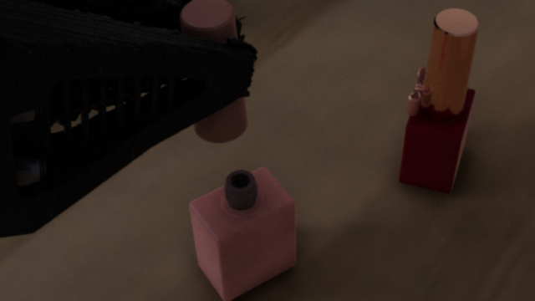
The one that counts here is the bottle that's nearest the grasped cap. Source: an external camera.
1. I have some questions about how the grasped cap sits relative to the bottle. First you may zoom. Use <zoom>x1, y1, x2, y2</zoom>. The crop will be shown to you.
<zoom>160, 80, 300, 220</zoom>
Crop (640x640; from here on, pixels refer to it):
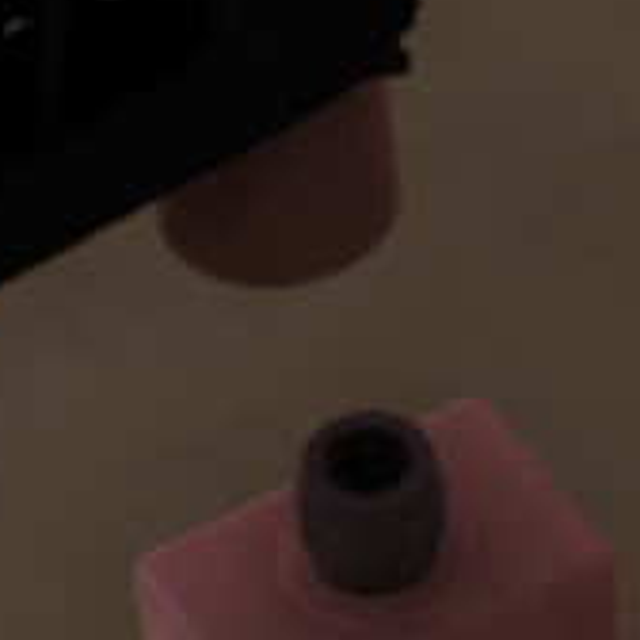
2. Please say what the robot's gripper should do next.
Shift the grasped cap 4.8 mm right and 1.5 mm towards the camera. Then slide it straight on.
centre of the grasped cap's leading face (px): (278, 197)
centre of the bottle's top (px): (368, 460)
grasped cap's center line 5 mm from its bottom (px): (272, 146)
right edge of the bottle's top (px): (436, 454)
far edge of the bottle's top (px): (363, 409)
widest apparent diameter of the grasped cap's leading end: 247 px
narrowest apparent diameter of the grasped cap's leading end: 174 px
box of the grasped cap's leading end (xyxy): [156, 111, 401, 287]
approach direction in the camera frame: [0.03, 0.69, 0.72]
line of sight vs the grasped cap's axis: 45°
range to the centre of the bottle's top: 27.9 cm
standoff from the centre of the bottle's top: 26.5 mm
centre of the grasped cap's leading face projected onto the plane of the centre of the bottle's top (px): (303, 451)
